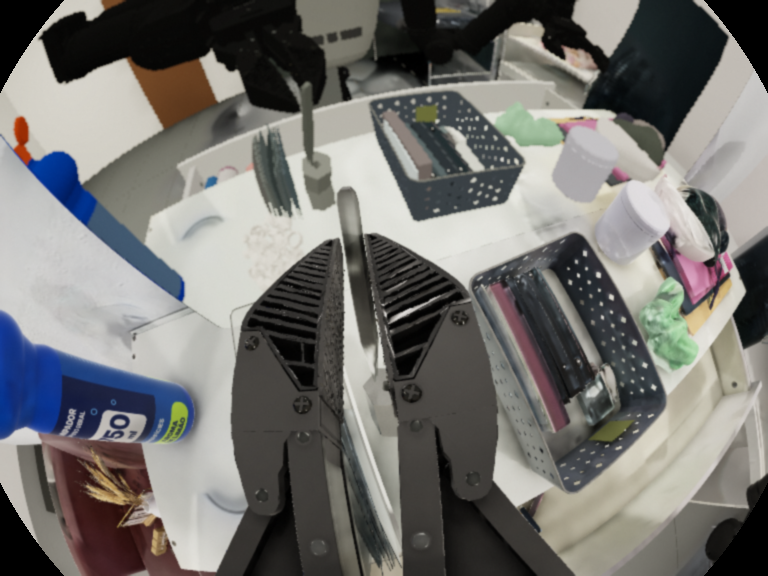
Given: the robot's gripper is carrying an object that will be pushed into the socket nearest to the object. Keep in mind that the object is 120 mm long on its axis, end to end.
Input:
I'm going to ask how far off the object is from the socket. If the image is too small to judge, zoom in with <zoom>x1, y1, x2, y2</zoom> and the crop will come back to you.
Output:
<zoom>320, 320, 420, 420</zoom>
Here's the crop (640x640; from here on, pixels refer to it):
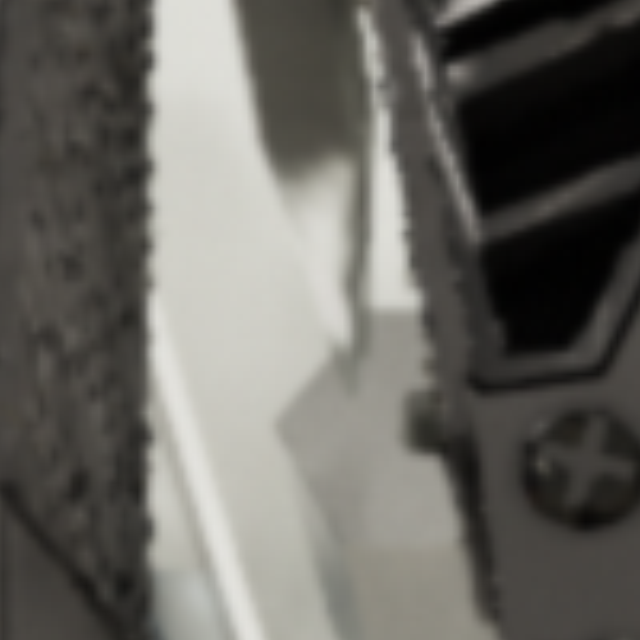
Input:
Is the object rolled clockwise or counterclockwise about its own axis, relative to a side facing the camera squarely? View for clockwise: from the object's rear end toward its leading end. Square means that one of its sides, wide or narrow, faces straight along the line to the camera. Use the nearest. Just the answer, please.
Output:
clockwise
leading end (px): [359, 372]
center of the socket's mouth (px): [440, 420]
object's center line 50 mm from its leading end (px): [296, 12]
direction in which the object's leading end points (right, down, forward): [0.08, 0.79, 0.61]
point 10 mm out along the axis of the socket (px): [430, 363]
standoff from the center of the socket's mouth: 9.3 mm
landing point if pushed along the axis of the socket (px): [370, 425]
